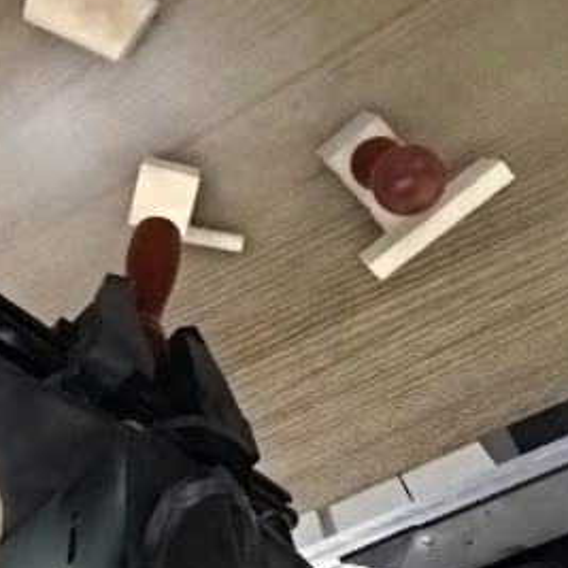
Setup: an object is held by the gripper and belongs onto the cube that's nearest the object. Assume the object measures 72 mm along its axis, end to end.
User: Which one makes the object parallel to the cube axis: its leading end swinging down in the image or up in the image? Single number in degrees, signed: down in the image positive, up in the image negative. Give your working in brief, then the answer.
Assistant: Leading end at (157, 235)
50 mm back along its center line: (142, 321)
If it were straight, that would be at (148, 282)
The difference has a component of 41.7 px down in the image
At about 3.18 px/mm, that's 41.7 / 3.18 = 13.1 mm
Its rear end leans asin(13.1 / 50) = 15° that way, so its leading end points up in the image
Answer: 15

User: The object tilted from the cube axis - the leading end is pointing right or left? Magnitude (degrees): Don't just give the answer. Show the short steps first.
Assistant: Leading end at (157, 235)
50 mm back along its center line: (142, 321)
If it were straight, that would be at (148, 282)
The difference has a component of 7.0 px left
At about 3.41 px/mm, that's 7.0 / 3.41 = 2.1 mm
Its rear end leans asin(2.1 / 50) = 2° that way, so its leading end points right
Answer: right, 2°

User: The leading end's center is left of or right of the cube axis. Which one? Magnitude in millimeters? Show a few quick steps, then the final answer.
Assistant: Leading end at (157, 235), cube at (163, 201)
Gap along the axis ≈ 75.5 mm
Pushed straight on, it lands at (165, 193)
Its miss has a component of 2.0 px right
Scale that way ≈ 2.09 px/mm
Offset = 2.0 / 2.09 = 1.0 mm
Answer: right, 1.0 mm

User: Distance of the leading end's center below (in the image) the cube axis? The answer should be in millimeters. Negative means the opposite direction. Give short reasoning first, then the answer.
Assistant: Leading end at (157, 235), cube at (163, 201)
Gap along the axis ≈ 75.5 mm
Pushed straight on, it lands at (165, 193)
Its miss has a component of 8.7 px up in the image
Scale that way ≈ 2.06 px/mm
Offset = 8.7 / 2.06 = 4.2 mm
Answer: -4.2

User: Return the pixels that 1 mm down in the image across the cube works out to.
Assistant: 2.1

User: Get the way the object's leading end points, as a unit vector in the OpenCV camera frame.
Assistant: [0.10, -0.56, 0.82]
